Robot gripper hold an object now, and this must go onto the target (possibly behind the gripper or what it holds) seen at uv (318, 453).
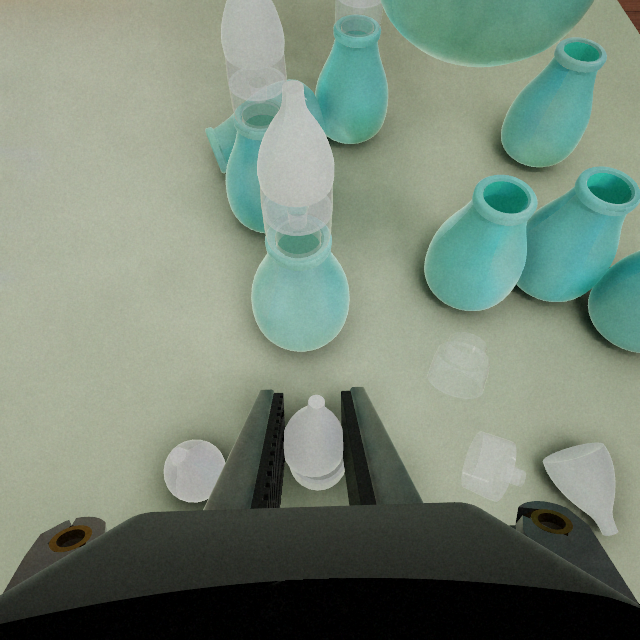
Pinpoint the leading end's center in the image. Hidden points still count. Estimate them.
[313, 448]
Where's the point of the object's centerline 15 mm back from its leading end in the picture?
[315, 422]
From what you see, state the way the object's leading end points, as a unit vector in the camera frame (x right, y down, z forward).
[-0.05, 0.70, 0.71]
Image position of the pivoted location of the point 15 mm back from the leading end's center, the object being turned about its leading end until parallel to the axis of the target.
[313, 435]
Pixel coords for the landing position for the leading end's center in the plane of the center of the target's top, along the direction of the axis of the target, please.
[313, 451]
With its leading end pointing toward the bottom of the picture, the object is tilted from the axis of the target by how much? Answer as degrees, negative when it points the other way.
15
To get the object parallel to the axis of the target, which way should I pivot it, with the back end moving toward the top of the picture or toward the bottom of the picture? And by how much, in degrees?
down, 15°
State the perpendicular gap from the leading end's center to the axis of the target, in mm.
2 mm
